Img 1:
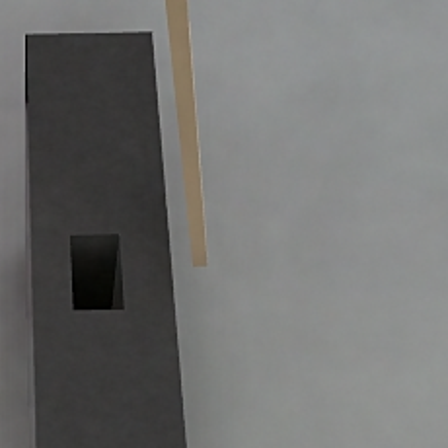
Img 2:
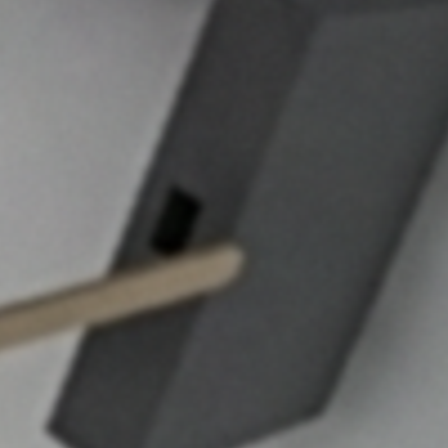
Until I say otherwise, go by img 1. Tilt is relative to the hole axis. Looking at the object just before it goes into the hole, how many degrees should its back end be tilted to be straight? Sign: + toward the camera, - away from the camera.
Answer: -10.5°

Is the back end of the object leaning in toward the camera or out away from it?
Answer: toward

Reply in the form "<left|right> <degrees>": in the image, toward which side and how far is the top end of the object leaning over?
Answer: left 6.3

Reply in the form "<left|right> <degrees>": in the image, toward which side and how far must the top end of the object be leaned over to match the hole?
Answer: right 6.3

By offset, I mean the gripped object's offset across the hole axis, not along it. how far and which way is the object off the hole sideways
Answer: 9 mm right

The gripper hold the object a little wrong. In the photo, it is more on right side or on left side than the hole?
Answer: Right side

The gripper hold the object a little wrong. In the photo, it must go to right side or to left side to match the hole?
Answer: Left side

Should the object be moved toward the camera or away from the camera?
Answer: toward the camera

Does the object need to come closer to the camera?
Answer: Yes.

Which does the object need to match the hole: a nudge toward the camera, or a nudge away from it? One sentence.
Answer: It needs a nudge toward the camera.
